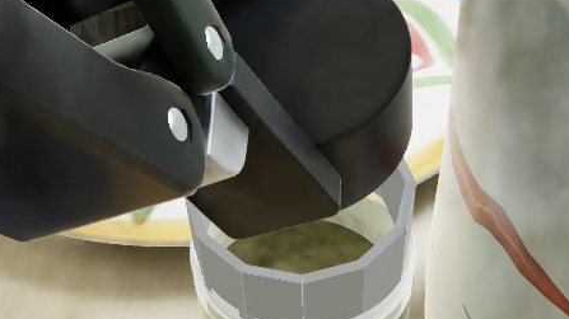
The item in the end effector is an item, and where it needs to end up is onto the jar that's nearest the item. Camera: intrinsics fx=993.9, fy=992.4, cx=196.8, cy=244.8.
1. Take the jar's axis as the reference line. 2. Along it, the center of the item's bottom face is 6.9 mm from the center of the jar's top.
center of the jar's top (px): (299, 186)
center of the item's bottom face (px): (280, 120)
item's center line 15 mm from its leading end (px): (272, 65)
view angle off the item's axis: 42 degrees
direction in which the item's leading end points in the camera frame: [0.16, 0.56, 0.81]
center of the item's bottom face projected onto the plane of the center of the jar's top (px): (282, 143)
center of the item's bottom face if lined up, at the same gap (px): (297, 163)
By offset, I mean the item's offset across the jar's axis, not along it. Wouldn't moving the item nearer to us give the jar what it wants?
Yes
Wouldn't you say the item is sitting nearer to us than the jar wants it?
No
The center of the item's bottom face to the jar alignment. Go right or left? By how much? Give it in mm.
right, 2.8 mm
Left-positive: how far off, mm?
2.8 mm
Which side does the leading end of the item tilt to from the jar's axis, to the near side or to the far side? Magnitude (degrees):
far side, 1 degree
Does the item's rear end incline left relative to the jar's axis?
yes
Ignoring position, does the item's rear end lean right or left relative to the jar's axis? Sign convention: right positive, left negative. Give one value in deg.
-3
